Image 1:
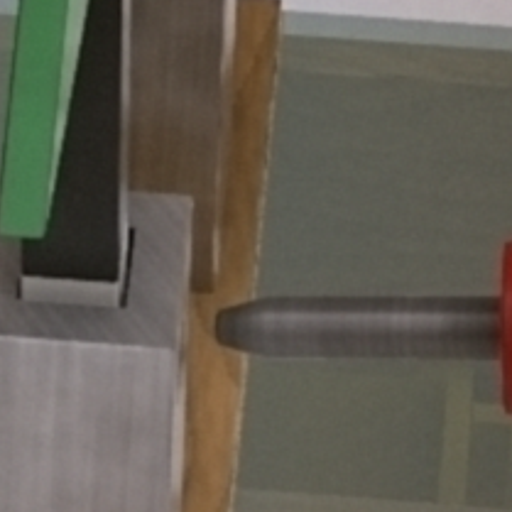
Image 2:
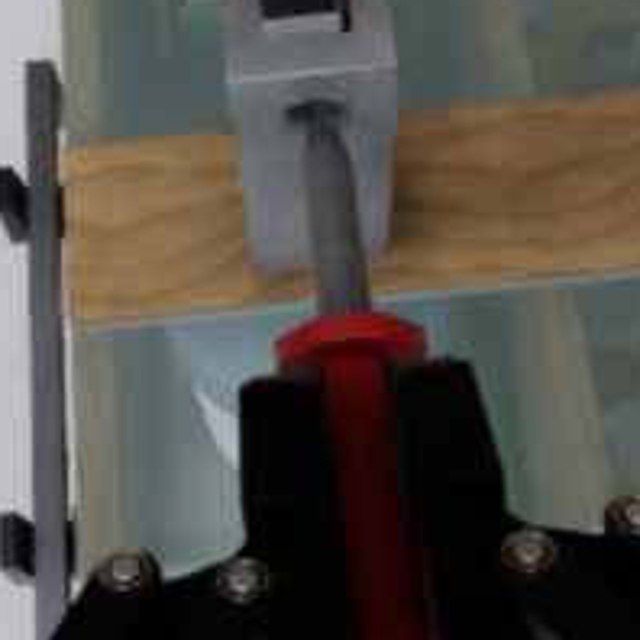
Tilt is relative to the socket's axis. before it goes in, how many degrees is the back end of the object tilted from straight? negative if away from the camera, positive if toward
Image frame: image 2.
+7°
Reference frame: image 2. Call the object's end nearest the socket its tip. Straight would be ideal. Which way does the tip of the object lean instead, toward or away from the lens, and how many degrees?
Away from the lens, 7°
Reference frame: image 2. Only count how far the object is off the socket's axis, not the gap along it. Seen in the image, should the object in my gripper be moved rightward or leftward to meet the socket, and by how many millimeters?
Leftward, 1 mm
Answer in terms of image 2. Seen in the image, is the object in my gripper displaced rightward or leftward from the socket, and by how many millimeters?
Rightward, 1 mm
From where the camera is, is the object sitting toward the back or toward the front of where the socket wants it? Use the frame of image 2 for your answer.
front
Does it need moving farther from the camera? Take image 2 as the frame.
Yes.
